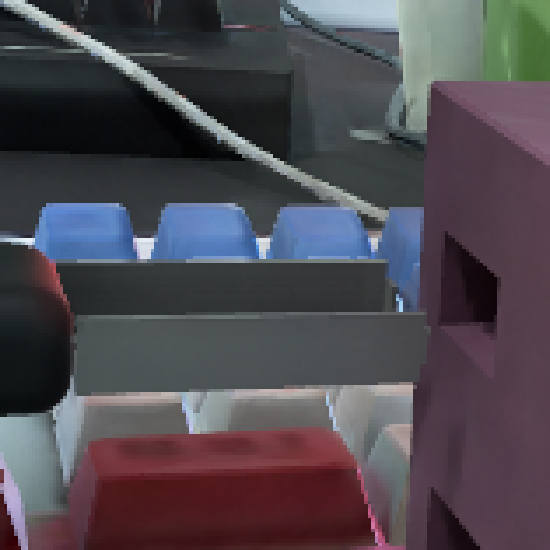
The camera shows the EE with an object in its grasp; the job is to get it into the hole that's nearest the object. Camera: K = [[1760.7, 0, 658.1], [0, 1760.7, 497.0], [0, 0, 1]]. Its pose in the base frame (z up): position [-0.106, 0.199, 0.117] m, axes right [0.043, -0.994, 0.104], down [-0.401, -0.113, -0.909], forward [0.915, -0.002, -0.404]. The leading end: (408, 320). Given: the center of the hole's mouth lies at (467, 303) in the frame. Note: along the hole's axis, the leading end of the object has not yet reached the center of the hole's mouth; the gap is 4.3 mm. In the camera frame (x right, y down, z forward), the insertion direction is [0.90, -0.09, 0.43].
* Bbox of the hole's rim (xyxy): [439, 229, 499, 380]
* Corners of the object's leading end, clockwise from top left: (392, 259), (433, 313), (424, 383), (385, 325)
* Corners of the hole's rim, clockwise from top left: (444, 229), (499, 278), (492, 380), (439, 325)
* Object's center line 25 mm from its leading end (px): (85, 325)
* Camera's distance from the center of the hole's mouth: 14.3 cm
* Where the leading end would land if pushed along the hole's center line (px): (459, 317)
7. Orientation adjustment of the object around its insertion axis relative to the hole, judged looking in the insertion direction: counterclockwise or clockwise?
counterclockwise
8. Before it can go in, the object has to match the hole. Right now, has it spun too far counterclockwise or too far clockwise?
clockwise
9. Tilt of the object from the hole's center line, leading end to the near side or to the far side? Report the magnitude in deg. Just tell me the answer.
Far side, 1°
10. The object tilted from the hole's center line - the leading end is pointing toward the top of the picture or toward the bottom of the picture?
Down
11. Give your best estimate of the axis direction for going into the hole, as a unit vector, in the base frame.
[0.47, -0.88, 0.00]
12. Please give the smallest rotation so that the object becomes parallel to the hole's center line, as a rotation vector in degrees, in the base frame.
[-2, -1, 0]
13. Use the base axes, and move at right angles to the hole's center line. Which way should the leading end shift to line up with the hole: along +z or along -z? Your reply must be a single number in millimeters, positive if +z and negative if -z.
1.8
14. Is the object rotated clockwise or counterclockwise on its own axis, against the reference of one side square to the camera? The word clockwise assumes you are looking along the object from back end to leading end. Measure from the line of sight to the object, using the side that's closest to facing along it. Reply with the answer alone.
Clockwise
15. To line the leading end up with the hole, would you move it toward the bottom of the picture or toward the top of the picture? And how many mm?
Up, 1.1 mm
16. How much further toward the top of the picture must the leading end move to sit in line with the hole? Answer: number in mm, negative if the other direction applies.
1.1
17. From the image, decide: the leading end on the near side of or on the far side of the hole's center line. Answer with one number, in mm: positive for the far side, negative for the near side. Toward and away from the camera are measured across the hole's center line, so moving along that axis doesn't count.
2.2
